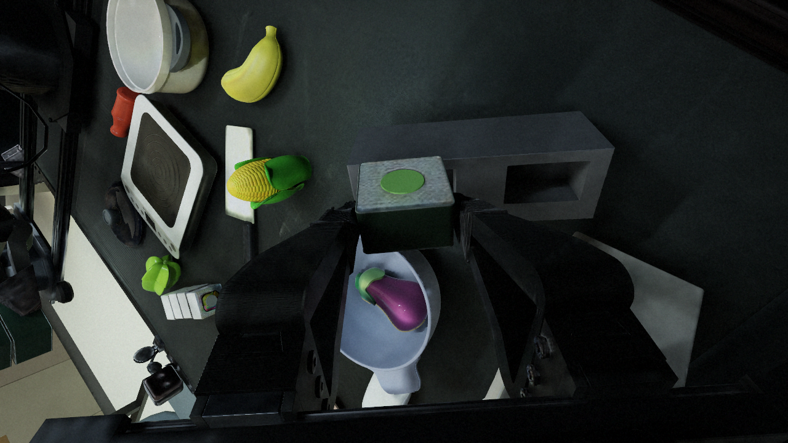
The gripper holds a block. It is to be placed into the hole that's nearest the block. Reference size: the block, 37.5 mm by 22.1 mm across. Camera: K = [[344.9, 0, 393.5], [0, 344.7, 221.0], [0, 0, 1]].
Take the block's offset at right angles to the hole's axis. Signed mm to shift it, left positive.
-9.0 mm

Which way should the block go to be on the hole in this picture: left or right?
right

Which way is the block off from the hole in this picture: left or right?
left

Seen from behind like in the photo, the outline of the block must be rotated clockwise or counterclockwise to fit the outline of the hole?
counterclockwise

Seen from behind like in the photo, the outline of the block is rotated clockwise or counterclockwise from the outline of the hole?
clockwise

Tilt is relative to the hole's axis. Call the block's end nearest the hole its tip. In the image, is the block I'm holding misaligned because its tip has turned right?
No

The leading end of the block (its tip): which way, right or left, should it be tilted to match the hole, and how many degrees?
Right, 6°

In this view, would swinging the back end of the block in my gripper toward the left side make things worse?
No

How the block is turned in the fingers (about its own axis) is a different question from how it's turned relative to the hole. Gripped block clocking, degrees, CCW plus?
+3°

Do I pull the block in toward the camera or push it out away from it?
Push it out away from the camera, 17.1 mm.
